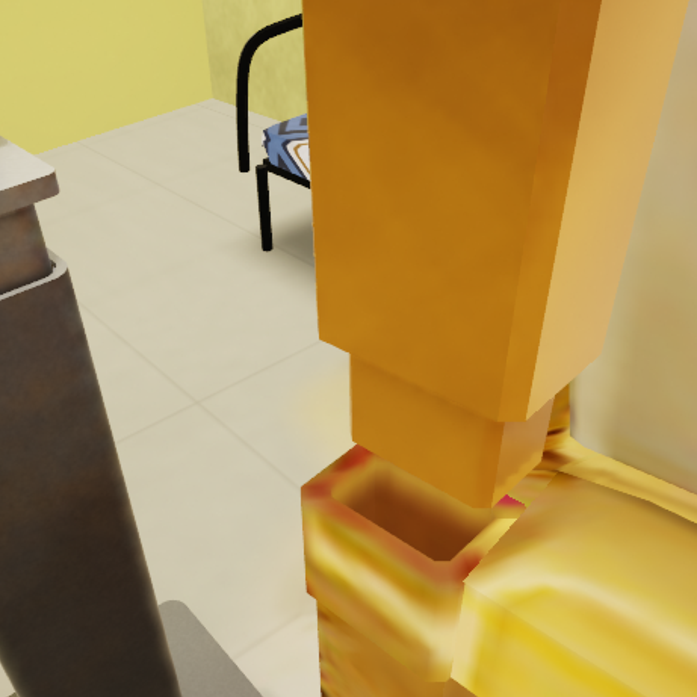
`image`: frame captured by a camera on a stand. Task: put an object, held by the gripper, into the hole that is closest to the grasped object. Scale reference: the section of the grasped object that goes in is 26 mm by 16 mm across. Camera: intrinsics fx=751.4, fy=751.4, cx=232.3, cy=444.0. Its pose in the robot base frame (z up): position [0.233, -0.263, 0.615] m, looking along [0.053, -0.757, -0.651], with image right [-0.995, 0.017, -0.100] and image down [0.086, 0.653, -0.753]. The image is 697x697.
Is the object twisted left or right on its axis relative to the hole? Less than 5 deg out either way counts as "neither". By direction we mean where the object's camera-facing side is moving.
neither
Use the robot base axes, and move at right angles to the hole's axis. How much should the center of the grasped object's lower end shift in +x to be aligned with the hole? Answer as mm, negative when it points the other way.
1.7
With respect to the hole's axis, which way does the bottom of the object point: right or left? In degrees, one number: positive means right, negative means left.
1
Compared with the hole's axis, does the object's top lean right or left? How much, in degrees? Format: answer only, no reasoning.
Left, 1 deg
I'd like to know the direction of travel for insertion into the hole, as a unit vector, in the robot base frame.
[0.00, 0.00, -1.00]
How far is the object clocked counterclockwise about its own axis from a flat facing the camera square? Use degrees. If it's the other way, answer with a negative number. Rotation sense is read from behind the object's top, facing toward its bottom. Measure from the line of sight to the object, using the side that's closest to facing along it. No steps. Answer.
-33
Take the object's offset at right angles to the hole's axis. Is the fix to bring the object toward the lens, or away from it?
Away from the lens, 9.3 mm.
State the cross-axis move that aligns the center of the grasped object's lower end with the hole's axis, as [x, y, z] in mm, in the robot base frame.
[1.7, -10.1, 0.0]
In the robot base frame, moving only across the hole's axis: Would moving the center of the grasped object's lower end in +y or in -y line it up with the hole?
-y
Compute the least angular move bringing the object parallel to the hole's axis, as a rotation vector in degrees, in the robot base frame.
[0, -1, 0]
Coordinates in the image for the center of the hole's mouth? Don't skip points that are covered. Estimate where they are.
[410, 502]
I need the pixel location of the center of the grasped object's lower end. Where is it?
[441, 445]
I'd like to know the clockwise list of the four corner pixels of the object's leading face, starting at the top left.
[343, 436], [406, 388], [546, 455], [484, 514]
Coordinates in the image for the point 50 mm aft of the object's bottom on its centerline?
[470, 111]
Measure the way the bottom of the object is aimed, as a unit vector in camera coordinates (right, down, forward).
[0.12, 0.75, 0.66]
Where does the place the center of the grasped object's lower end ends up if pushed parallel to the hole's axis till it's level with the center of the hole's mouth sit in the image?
[430, 542]
